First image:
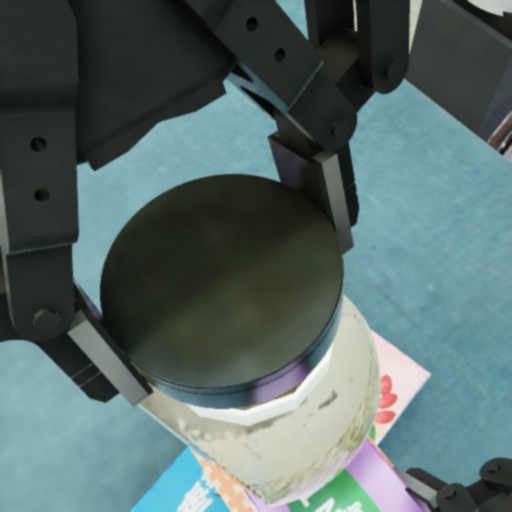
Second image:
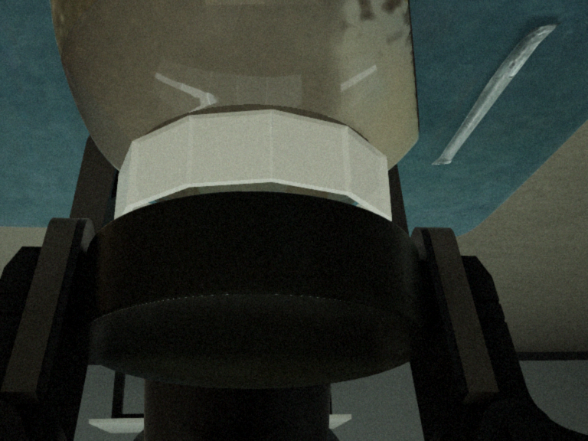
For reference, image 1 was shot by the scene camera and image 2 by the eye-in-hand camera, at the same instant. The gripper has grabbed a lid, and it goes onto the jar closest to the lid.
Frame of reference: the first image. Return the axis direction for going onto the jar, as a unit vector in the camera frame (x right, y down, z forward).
[0.06, 0.48, 0.87]

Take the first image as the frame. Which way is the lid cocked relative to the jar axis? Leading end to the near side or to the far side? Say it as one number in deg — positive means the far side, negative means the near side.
-3

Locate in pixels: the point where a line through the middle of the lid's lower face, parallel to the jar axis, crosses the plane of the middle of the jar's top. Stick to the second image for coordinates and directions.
(255, 234)

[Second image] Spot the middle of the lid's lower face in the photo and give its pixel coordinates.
(255, 269)

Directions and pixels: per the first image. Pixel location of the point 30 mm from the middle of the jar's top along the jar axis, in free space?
(229, 269)

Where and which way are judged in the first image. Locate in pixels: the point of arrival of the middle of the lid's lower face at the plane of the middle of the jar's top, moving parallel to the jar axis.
(231, 307)

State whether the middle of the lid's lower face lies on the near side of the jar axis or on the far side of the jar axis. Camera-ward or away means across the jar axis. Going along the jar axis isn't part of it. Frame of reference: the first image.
Far side

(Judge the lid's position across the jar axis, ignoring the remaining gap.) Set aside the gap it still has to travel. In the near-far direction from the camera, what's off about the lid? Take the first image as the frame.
It's too far from the camera.

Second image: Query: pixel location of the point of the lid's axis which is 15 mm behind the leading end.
(254, 342)

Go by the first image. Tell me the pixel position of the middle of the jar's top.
(239, 316)

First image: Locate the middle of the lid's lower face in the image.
(229, 297)

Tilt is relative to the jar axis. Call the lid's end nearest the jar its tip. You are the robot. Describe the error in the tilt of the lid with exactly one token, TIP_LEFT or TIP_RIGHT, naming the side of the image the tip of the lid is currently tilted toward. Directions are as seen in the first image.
TIP_RIGHT

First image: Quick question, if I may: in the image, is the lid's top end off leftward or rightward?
It is off 3° leftward.

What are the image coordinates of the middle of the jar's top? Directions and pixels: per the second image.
(255, 240)

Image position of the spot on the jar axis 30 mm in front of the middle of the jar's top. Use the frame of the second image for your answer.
(255, 385)

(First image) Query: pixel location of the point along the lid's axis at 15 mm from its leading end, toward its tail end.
(220, 271)
